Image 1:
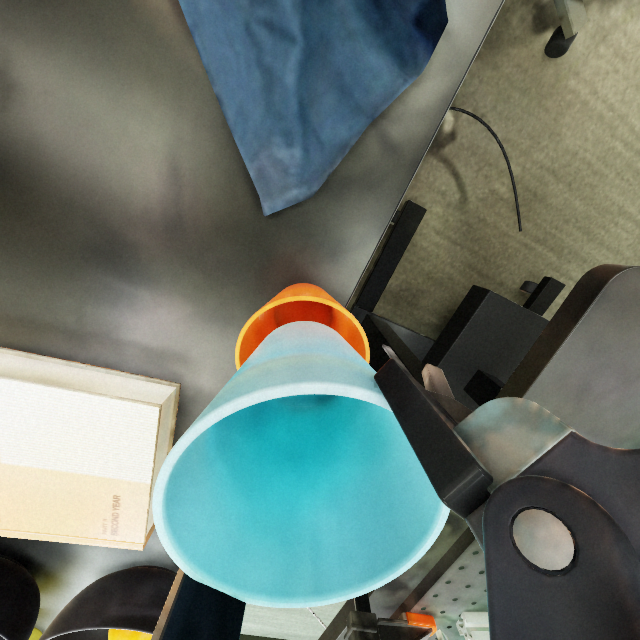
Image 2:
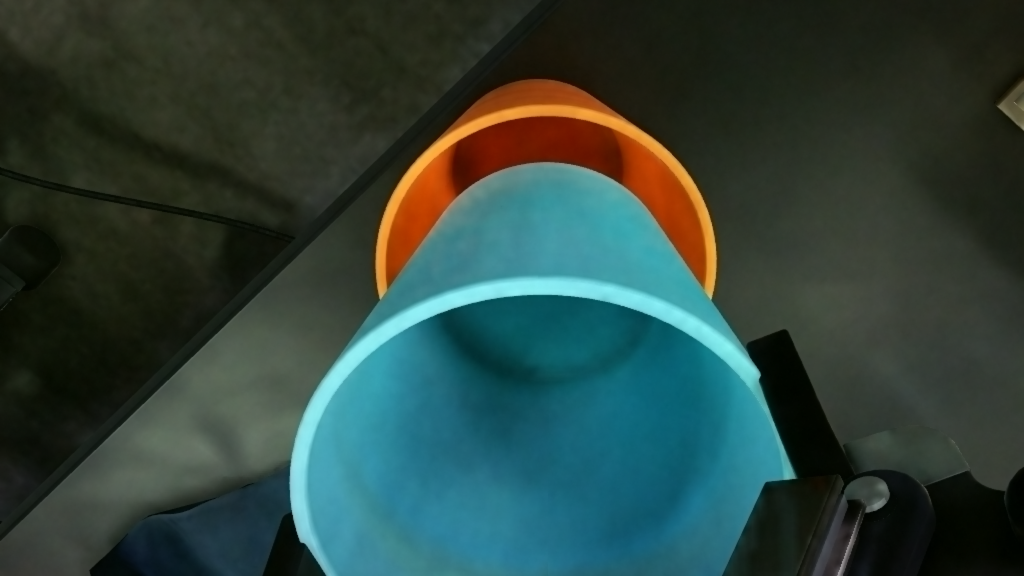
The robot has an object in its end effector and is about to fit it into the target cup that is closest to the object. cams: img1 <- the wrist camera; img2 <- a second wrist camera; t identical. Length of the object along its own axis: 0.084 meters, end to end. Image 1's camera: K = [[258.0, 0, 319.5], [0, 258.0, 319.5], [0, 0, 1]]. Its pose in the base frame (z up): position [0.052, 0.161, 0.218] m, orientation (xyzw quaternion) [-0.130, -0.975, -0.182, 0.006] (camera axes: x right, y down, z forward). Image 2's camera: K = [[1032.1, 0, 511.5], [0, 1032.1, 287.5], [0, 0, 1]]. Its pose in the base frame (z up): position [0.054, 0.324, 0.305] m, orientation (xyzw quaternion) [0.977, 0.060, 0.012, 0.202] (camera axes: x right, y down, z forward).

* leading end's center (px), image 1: (304,366)
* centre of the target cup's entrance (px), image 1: (303,361)
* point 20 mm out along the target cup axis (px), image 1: (303,380)
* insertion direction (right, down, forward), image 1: [-0.06, -0.35, 0.93]
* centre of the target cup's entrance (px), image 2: (546,273)
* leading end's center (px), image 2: (546,276)
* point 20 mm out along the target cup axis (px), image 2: (549,309)
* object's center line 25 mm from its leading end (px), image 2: (545,328)
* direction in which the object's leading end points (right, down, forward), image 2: [0.04, -0.44, 0.90]
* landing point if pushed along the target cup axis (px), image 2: (546,269)
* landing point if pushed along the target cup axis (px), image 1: (304,362)
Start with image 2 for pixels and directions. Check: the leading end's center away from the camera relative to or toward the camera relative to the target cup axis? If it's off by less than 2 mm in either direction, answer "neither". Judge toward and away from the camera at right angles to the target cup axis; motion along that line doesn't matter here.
neither
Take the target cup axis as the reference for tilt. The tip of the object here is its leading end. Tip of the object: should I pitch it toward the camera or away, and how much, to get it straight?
Away, 2°
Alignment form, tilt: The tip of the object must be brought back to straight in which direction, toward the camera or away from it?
The tip must be brought back 2° away from the camera.
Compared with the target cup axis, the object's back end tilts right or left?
left
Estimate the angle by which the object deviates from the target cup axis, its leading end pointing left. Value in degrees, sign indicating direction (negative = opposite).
-2
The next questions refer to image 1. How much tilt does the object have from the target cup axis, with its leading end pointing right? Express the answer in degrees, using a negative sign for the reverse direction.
-1
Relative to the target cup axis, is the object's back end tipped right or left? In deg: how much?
1° right
